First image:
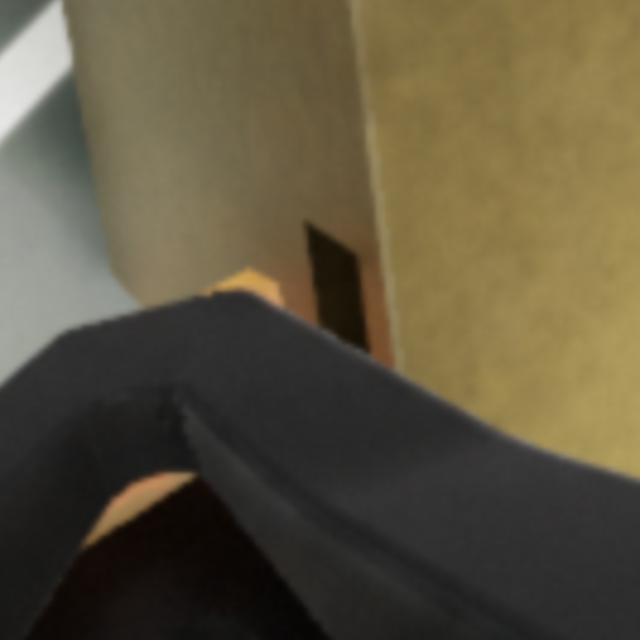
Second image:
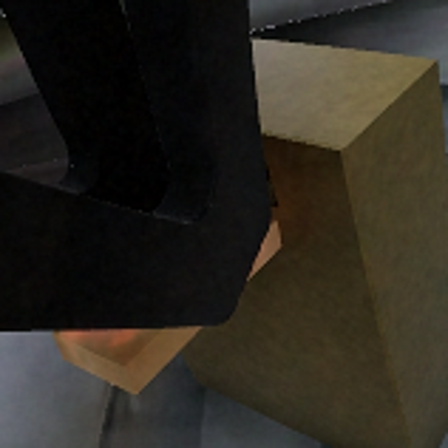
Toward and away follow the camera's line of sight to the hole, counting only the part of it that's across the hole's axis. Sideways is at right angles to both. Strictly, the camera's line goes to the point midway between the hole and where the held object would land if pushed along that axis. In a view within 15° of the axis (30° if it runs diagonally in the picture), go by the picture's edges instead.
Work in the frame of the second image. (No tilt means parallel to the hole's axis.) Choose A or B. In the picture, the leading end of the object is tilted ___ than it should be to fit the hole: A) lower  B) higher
A

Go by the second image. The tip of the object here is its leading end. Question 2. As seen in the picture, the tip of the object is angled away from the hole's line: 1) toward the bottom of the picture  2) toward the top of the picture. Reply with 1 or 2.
1

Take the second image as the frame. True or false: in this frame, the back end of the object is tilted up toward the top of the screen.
True

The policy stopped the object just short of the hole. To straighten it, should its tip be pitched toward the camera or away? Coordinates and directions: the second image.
Its tip should be pitched toward the camera.

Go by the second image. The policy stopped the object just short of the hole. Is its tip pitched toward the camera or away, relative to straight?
Its tip is pitched away from the camera.

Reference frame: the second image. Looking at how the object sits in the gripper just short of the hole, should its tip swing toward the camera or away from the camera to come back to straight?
Its tip should swing 11° toward the camera.

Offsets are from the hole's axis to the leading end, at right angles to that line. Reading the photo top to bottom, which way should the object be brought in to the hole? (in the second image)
Toward the top

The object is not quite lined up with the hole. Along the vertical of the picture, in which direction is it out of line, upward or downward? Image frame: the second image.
Downward
